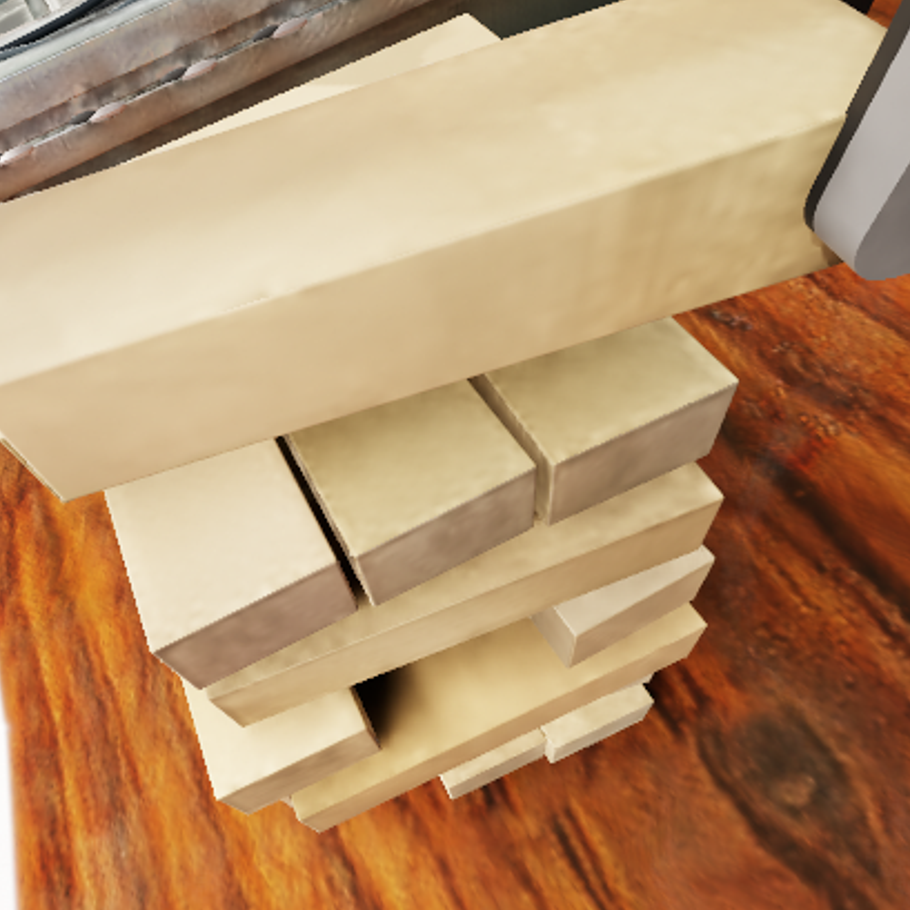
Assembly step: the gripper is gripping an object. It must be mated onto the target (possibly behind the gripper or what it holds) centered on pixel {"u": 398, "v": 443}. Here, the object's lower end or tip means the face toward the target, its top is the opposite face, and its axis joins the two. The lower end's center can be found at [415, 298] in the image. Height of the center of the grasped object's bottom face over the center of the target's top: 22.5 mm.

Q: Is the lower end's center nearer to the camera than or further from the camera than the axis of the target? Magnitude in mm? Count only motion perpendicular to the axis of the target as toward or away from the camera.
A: Nearer, 0.5 mm

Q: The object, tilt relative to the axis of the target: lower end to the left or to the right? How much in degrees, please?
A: Left, 2°

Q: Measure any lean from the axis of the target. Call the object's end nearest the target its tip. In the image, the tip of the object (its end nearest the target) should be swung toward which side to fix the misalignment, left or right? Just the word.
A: right

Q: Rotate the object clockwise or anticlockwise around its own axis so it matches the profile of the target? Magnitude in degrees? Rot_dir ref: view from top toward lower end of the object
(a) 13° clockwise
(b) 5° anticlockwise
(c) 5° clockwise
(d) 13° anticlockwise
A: b

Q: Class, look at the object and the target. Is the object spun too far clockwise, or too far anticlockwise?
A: clockwise

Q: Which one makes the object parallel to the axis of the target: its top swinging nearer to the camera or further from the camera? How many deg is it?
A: 0°

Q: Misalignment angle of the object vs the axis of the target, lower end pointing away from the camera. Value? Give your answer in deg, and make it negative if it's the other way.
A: 0

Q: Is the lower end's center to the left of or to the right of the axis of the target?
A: Right

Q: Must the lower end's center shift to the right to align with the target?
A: No
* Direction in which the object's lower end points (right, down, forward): [0.19, 0.51, 0.84]
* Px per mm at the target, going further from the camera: 6.1
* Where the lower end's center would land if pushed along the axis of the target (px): [435, 438]
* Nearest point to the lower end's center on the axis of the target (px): [368, 306]
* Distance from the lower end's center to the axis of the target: 4.7 mm
